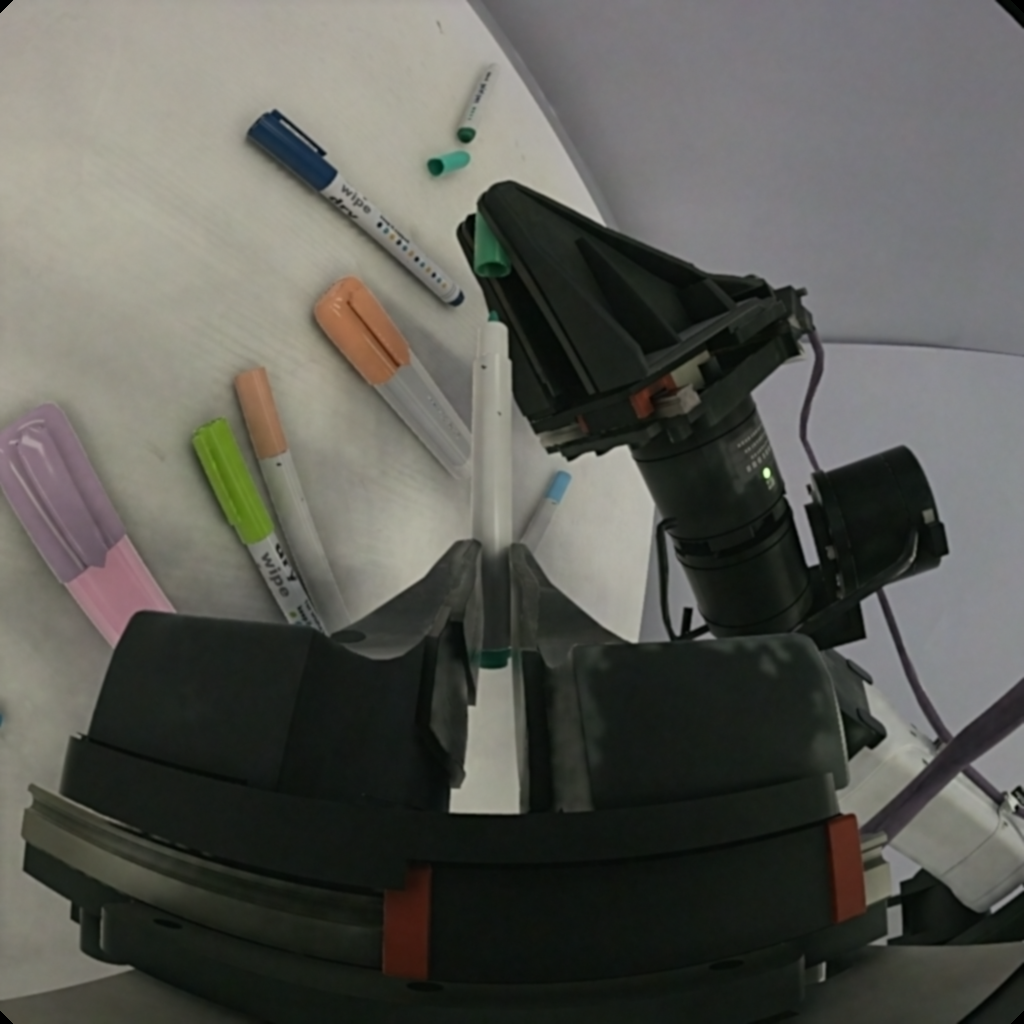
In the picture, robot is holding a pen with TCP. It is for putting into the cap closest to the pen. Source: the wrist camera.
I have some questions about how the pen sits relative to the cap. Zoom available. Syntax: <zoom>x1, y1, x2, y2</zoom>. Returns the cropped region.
<zoom>410, 210, 590, 390</zoom>
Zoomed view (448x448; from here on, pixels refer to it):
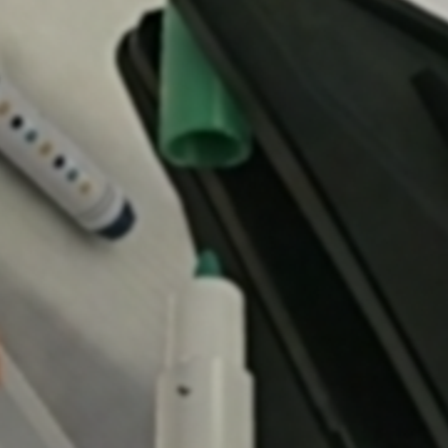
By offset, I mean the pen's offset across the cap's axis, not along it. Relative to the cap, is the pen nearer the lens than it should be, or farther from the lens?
Farther
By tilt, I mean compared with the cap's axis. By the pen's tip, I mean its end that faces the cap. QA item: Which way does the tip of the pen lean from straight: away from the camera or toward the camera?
The tip leans 4.8° away from the camera.
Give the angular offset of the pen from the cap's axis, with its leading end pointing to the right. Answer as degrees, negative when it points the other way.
0.2
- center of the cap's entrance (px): (205, 148)
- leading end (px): (206, 252)
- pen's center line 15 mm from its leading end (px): (205, 352)
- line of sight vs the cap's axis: 60.3 deg
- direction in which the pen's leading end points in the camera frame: [0.00, -0.99, 0.11]
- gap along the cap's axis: 14 mm
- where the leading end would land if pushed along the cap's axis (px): (207, 159)
